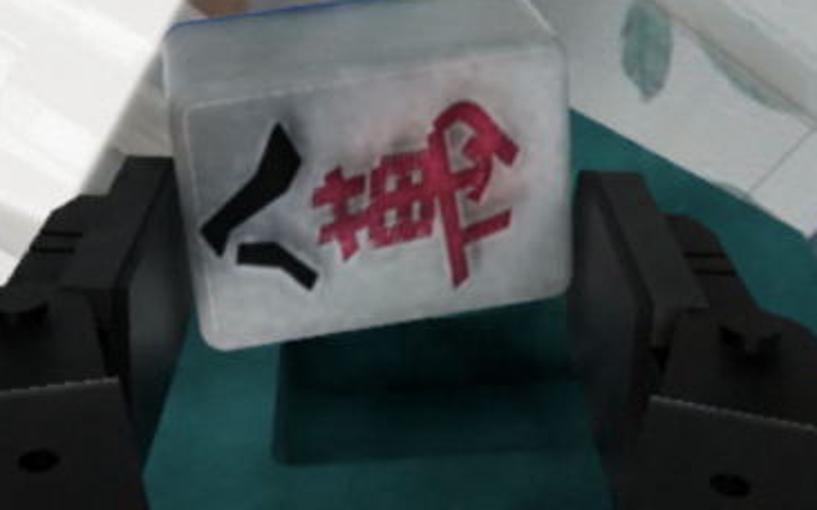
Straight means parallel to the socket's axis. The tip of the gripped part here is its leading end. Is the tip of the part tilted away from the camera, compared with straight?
No

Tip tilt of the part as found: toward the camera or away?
As found, the tip is tilted 2° toward the camera.

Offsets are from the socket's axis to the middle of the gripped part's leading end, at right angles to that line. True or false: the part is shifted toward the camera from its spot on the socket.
False

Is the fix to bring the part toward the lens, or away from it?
Toward the lens, 3 mm.

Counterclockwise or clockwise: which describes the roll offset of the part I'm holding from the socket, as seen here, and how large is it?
Counterclockwise, 9°.

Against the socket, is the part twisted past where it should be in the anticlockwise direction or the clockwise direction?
anticlockwise

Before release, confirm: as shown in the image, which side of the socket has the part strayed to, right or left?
Left

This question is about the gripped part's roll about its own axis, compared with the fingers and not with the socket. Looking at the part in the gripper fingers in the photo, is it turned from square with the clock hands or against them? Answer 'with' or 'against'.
against

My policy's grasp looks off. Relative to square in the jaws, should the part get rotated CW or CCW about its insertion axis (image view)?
CW
